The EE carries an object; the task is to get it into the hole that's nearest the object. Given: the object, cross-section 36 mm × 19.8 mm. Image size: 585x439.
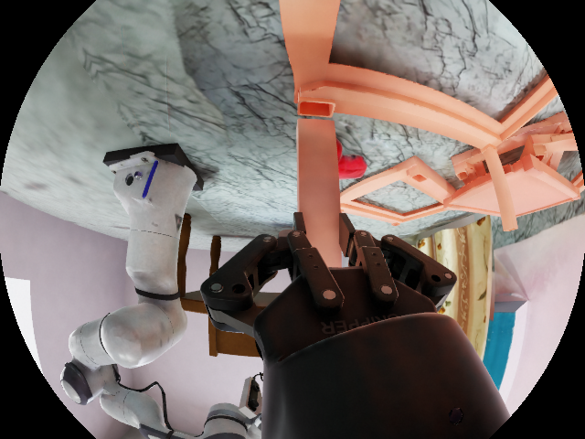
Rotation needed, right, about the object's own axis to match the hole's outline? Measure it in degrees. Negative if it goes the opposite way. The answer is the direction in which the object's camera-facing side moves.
-1
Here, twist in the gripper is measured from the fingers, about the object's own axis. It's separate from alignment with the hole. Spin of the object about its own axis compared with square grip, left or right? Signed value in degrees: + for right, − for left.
0
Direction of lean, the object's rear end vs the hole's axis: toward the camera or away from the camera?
away
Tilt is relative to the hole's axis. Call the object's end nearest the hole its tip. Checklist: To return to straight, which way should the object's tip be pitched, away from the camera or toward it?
The tip should be pitched 9° away from the camera.
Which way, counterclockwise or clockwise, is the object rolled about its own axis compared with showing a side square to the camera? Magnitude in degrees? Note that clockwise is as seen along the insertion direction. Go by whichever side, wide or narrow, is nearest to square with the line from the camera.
clockwise, 10°
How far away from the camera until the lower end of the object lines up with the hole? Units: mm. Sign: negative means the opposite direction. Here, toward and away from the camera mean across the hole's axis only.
+7.3
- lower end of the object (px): (315, 124)
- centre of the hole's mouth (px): (316, 109)
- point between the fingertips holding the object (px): (318, 222)
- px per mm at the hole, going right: 0.9
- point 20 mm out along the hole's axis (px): (316, 121)
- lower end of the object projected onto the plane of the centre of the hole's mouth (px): (313, 104)
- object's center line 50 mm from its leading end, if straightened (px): (316, 167)
